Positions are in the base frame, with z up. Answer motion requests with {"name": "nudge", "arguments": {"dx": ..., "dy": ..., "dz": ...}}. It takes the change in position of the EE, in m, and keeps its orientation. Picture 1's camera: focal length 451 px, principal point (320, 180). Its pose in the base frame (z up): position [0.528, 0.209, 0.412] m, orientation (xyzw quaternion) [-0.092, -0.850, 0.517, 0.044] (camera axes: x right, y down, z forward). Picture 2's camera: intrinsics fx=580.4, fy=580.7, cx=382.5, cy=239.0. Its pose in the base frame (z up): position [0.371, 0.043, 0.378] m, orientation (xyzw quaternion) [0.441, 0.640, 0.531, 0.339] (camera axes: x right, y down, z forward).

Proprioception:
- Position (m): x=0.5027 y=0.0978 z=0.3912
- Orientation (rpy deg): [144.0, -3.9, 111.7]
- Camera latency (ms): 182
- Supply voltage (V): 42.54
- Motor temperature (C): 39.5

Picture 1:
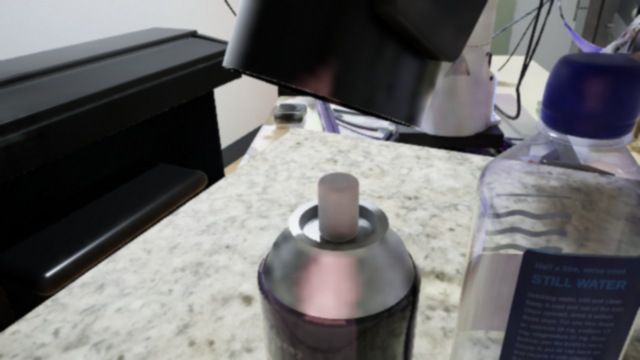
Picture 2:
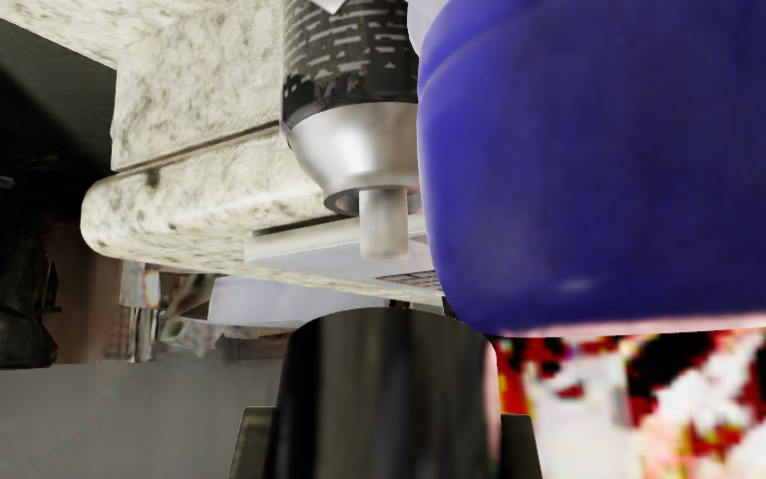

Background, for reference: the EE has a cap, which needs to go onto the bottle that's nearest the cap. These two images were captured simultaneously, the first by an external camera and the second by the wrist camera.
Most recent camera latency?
182 ms
